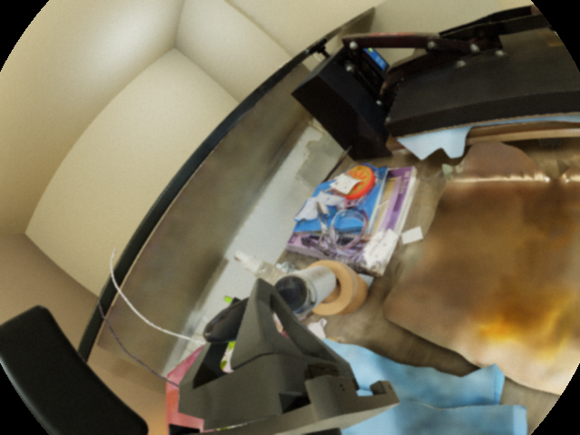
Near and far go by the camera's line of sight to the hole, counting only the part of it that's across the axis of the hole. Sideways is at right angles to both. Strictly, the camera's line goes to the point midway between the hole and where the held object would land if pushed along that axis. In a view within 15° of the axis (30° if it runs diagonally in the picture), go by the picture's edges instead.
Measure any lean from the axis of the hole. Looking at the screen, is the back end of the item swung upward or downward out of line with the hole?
downward
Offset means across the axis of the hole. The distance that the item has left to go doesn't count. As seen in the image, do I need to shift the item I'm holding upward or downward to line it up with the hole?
downward
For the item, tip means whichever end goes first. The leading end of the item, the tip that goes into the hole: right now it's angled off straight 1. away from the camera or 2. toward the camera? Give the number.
1
